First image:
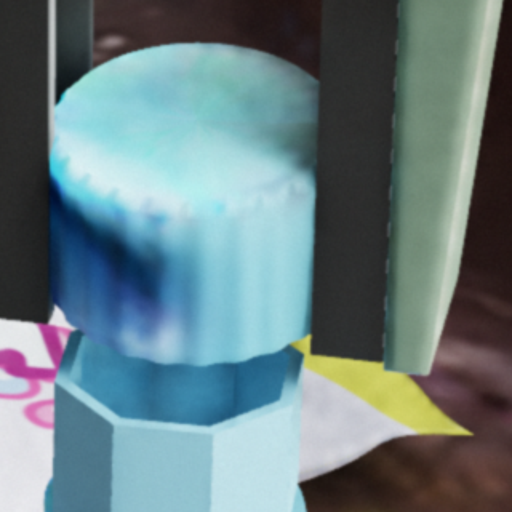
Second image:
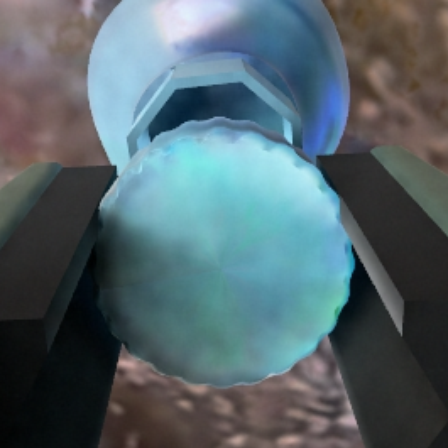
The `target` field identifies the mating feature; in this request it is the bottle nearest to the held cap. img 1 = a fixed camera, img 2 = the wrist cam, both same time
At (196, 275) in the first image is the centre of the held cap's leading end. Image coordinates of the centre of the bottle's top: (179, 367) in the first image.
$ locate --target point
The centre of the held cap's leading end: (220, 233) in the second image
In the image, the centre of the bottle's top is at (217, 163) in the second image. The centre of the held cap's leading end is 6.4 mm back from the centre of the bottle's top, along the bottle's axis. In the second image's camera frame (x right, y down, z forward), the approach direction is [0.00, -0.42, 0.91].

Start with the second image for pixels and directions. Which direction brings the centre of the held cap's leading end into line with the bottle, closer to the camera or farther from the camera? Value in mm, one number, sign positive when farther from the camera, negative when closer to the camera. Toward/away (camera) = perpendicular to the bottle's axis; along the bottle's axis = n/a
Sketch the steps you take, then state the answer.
The second image: leading end at (220, 233), bottle at (217, 163)
The first image: leading end at (196, 275), bottle at (179, 367)
Let g be the gap along the axis, d the offset away from the second image's camera, and s the offset to the right in the second image
s ≈ 0.3 mm
In the second image it looks 9.6 mm out along the axis: 0.24 g + 0.97 d - 0.01 s = 9.6
In the first image it looks 9.7 mm out along the axis: 0.86 g + 0.5 d + 0.11 s = 9.7
Solving: g = 6.4 mm, d = 8.3 mm
Final answer: -8.3
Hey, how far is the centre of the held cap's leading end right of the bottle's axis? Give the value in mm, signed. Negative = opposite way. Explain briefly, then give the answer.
Leading end at (220, 233), bottle at (217, 163)
Gap along the axis ≈ 6.4 mm
Pushed straight on, it lands at (220, 218)
Its miss has a component of 2.4 px right
Scale that way ≈ 6.84 px/mm
Offset = 2.4 / 6.84 = 0.4 mm
Final answer: +0.4
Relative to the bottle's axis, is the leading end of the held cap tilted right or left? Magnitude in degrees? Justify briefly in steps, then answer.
Leading end at (220, 233)
10 mm back along its center line: (221, 249)
If it were straight, that would be at (220, 258)
The difference has a component of 0.7 px right
At about 7.83 px/mm, that's 0.7 / 7.83 = 0.1 mm
Its rear end leans asin(0.1 / 10) = 1° that way, so its leading end points left
Final answer: Left, 1°
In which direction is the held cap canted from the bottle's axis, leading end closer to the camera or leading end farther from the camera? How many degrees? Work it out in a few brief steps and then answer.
Leading end at (220, 233)
10 mm back along its center line: (221, 249)
If it were straight, that would be at (220, 258)
The difference has a component of 8.9 px closer to the camera
At about 7.33 px/mm, that's 8.9 / 7.33 = 1.2 mm
Its rear end leans asin(1.2 / 10) = 7° that way, so its leading end points farther from the camera
Final answer: Farther, 7°
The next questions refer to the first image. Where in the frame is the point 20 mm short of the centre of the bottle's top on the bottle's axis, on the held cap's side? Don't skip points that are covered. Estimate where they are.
(185, 198)
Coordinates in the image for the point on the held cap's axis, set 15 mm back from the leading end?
(195, 157)
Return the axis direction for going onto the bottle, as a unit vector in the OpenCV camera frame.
[0.00, 0.86, 0.51]
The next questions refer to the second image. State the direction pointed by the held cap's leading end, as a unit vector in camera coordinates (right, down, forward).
[-0.01, -0.31, 0.95]
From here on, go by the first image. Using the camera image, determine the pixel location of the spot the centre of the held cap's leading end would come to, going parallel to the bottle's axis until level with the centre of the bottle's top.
(194, 328)
